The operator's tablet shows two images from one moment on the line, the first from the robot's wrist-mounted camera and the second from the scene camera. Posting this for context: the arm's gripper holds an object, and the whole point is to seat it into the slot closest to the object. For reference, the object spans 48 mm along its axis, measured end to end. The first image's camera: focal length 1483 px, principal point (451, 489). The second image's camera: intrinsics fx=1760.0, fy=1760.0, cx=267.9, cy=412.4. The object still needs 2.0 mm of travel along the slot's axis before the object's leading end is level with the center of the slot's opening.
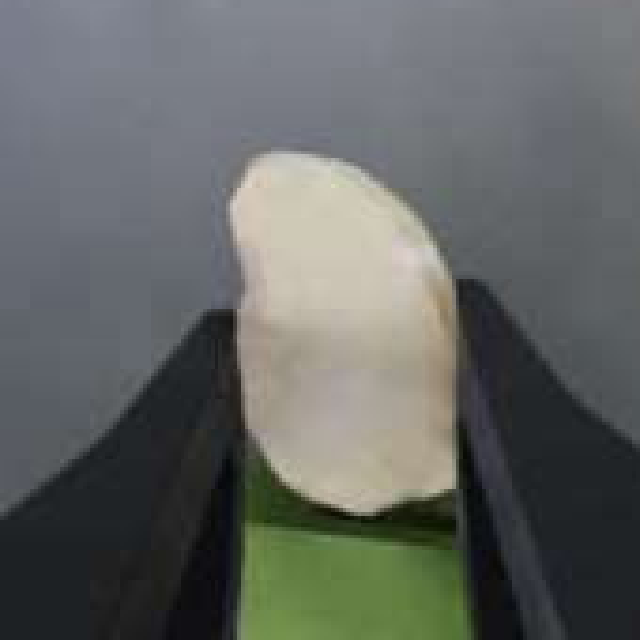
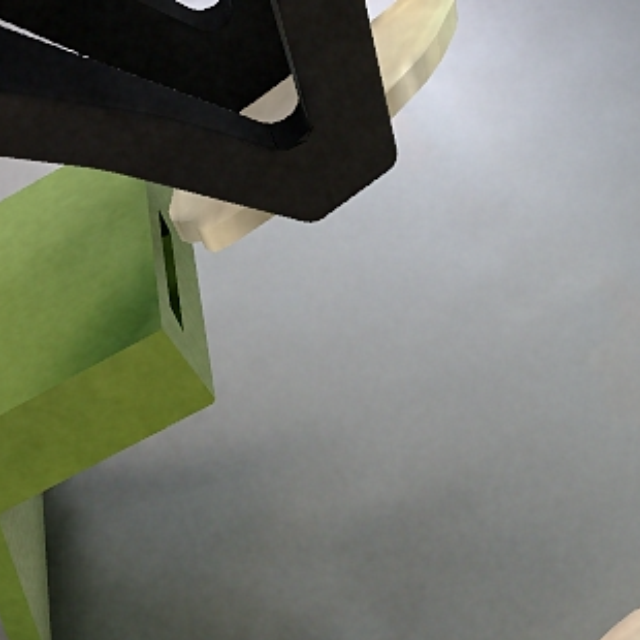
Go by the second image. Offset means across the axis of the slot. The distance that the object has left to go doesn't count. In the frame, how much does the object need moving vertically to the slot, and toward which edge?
4.2 mm, toward the bottom edge

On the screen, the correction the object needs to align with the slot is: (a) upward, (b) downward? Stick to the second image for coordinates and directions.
(b) downward

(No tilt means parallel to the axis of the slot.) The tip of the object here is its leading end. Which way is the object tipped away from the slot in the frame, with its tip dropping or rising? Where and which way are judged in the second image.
dropping

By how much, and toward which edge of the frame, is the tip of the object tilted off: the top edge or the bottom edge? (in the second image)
11° toward the bottom edge

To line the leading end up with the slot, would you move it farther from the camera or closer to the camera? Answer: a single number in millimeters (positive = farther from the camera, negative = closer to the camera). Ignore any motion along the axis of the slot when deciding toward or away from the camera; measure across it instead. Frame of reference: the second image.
-4.2

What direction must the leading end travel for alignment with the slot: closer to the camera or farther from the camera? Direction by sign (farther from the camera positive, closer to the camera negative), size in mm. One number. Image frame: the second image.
-4.2

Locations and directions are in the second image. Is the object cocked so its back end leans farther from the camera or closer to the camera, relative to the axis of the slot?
Farther

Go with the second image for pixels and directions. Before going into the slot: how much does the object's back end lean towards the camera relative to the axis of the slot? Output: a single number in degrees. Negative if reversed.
-4

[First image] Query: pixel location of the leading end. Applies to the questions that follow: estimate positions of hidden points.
(376, 510)

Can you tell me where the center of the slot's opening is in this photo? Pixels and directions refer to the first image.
(426, 521)

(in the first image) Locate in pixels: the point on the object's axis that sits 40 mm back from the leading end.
(320, 221)

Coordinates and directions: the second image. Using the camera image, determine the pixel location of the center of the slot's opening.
(170, 267)

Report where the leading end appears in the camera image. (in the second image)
(174, 228)

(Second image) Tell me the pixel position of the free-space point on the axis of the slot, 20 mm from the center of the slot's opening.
(302, 195)

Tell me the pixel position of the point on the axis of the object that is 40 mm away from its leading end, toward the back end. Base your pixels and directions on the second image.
(410, 36)

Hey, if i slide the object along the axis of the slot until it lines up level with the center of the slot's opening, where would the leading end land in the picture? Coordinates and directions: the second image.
(161, 235)

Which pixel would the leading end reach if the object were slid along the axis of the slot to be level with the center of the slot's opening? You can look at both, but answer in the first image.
(376, 523)

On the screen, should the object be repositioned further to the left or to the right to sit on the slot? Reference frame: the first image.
It should be repositioned further to the right.

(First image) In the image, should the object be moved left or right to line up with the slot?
Right
